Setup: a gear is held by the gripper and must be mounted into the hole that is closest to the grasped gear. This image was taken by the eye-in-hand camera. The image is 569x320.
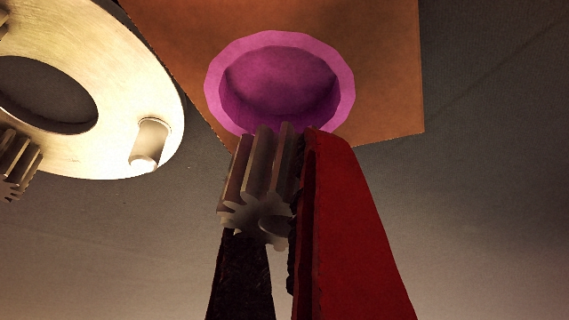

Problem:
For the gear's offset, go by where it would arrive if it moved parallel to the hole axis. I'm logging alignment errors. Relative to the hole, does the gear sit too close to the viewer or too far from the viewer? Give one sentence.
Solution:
It sits too far from the viewer.
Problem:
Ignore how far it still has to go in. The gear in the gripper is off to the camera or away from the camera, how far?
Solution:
Away from the camera, 7 mm.
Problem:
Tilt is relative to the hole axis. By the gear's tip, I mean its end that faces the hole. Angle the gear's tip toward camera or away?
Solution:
away
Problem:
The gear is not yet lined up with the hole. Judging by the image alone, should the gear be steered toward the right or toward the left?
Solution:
Toward the left
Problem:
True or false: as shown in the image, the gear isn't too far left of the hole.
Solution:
True
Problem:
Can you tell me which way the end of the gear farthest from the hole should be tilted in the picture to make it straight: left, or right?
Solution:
Right
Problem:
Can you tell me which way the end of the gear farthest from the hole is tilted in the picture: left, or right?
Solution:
Left
